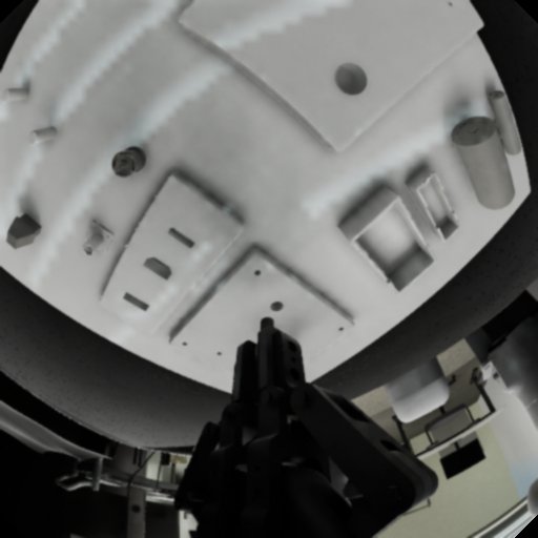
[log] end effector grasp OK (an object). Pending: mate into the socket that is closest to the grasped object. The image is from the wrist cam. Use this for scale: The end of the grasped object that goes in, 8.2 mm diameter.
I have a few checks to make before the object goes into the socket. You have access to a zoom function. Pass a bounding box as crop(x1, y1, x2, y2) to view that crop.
crop(220, 250, 330, 360)
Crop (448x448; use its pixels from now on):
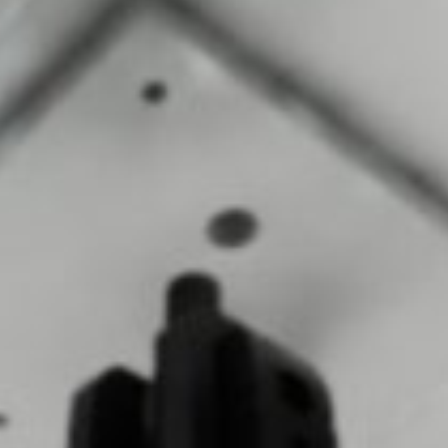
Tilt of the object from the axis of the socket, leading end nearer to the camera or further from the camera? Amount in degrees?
Hard to tell from this view: probably between 10.0 degrees nearer and 20.0 degrees further. I'd look again from closer, or from another side.
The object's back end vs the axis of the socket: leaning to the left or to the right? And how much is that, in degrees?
Unclear from this view: probably between 25.0 degrees left and 5.0 degrees right. I'd look again from closer, or from another side.
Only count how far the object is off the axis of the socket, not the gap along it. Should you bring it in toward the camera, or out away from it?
Out away from it
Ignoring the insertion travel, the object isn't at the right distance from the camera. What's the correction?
Move it farther from the camera.
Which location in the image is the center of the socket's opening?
[232, 229]
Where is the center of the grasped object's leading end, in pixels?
[193, 288]
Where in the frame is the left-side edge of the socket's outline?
[206, 233]
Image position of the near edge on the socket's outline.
[229, 210]
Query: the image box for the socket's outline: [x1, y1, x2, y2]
[206, 210, 257, 247]
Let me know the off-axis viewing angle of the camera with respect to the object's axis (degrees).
47.5
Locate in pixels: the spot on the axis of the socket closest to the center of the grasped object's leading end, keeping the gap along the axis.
[246, 310]
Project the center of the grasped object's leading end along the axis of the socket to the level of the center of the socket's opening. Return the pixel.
[183, 206]
